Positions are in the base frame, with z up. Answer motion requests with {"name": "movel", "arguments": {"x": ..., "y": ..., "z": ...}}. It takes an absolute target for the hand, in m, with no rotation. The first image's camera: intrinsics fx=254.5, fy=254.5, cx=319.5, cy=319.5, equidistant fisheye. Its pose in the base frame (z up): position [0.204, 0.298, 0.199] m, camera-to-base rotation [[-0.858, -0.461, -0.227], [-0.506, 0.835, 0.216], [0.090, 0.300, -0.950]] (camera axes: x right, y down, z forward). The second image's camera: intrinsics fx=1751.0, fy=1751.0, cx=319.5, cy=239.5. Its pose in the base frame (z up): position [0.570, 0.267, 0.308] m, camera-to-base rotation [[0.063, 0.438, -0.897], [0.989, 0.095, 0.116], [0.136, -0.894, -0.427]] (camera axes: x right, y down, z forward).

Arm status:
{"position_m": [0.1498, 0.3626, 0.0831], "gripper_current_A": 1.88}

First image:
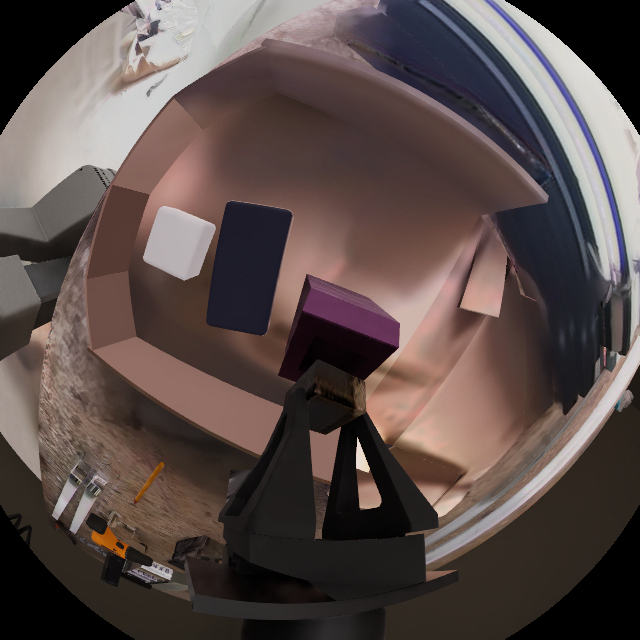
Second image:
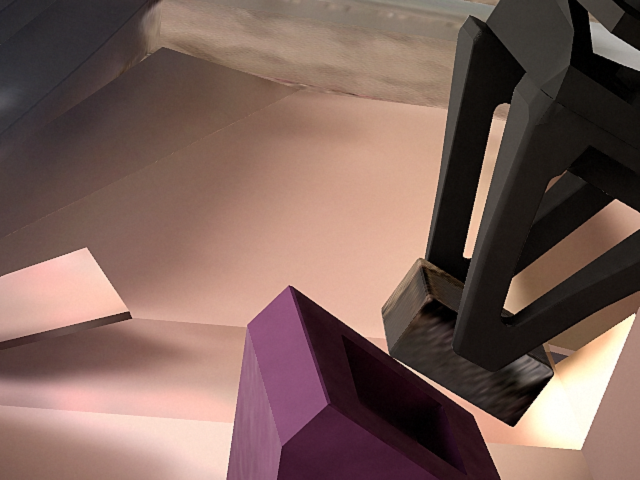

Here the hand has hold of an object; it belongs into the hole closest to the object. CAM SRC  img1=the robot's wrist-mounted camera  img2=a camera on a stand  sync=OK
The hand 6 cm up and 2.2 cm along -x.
{"name": "movel", "arguments": {"x": 0.1278, "y": 0.3626, "z": 0.1431}}
